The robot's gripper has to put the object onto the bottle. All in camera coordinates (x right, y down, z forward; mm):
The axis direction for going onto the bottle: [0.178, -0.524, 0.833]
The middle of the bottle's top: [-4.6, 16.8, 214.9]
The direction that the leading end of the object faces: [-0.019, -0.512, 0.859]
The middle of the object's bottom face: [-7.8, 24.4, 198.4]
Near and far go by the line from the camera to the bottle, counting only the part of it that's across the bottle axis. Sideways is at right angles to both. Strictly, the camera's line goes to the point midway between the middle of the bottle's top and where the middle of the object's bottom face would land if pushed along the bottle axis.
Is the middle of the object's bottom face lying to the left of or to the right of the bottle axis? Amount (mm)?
Left, 0.6 mm
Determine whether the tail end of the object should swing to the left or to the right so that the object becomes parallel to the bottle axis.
Left
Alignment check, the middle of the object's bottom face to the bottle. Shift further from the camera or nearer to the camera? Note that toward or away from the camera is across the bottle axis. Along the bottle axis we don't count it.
Further
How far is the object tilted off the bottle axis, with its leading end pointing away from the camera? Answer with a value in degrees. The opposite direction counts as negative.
4
